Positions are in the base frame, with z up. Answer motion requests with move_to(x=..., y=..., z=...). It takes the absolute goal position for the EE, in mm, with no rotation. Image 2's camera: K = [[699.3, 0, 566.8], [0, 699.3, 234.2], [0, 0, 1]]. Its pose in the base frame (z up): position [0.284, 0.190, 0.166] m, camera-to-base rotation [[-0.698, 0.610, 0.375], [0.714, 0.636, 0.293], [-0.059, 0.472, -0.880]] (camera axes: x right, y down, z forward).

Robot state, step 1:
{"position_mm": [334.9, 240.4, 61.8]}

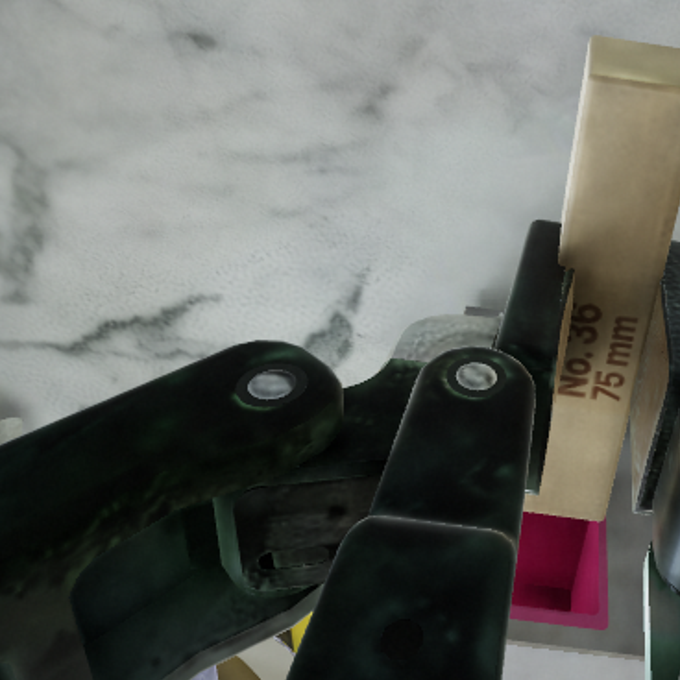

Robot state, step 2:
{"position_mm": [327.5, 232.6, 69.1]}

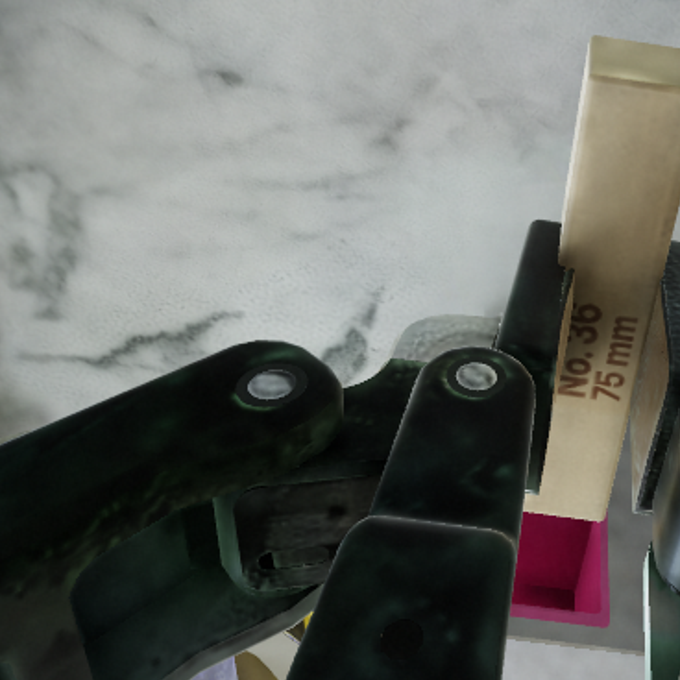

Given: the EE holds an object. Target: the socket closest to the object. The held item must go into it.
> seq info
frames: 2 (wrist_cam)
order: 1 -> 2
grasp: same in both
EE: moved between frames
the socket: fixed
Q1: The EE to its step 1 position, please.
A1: move_to(x=334.9, y=240.4, z=61.8)
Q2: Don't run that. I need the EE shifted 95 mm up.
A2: move_to(x=327.5, y=232.6, z=164.1)
